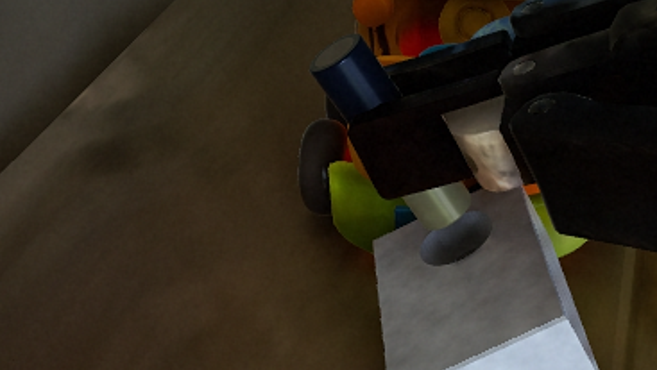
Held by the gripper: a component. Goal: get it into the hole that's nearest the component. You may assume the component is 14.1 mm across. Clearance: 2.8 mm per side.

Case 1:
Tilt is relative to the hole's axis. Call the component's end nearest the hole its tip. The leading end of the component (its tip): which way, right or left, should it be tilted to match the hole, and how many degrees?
Left, 5°
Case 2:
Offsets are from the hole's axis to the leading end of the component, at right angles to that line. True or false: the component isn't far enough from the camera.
False
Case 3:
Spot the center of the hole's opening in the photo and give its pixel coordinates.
[456, 238]
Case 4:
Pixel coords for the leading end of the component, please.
[450, 214]
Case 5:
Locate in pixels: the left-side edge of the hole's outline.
[421, 258]
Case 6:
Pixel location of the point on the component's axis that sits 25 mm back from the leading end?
[395, 138]
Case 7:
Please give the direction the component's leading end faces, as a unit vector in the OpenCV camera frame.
[0.50, 0.69, 0.52]
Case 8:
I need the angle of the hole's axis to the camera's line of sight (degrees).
59
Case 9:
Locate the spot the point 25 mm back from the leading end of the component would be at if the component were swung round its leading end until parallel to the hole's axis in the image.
[403, 134]
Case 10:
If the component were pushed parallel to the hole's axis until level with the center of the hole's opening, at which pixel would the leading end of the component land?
[454, 222]
